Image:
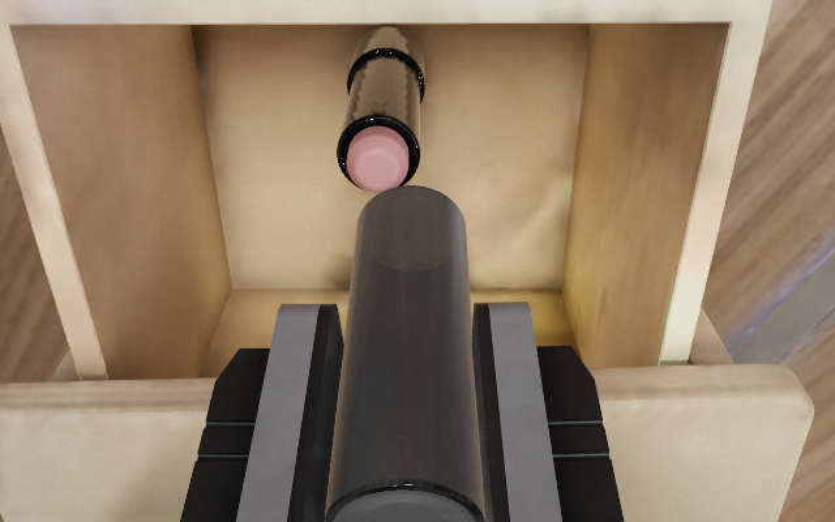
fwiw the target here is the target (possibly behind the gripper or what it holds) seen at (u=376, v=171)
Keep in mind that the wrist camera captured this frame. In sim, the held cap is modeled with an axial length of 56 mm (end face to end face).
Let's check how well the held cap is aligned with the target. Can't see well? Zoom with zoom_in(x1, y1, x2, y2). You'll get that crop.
zoom_in(260, 90, 580, 410)
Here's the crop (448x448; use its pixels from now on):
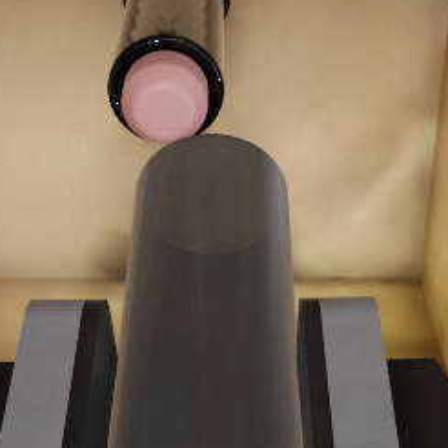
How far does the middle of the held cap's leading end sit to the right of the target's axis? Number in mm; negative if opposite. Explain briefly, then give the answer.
Leading end at [211, 197], target at [163, 113]
Gap along the axis ≈ 13.7 mm
Pushed straight on, it lands at [211, 146]
Its miss has a component of 49.3 px right
Scale that way ≈ 7.57 px/mm
Offset = 49.3 / 7.57 = 6.5 mm
Answer: 6.5
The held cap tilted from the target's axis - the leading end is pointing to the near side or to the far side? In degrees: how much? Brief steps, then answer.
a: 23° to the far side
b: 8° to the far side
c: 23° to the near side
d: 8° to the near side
If it were straight, the held cap would be seen about 29° from end-on
It's seen about 37° from end-on
Its back end leans 37 - 29 = 8° to the far side, so its leading end points to the near side
Answer: d
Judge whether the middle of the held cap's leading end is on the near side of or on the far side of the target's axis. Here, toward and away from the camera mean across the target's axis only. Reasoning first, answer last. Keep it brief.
Leading end at [211, 197], target at [163, 113]
Gap along the axis ≈ 13.7 mm
Pushed straight on, it lands at [211, 146]
Its miss has a component of 30.7 px to the far side
Scale that way ≈ 6.88 px/mm
Offset = 30.7 / 6.88 = 4.5 mm
Answer: far side
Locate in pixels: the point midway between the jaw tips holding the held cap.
[206, 417]
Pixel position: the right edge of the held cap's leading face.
[287, 201]
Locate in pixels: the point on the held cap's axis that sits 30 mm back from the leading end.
[207, 378]
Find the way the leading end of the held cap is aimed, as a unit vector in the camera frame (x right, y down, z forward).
[0.01, -0.63, 0.78]
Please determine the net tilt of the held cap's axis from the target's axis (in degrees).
7°
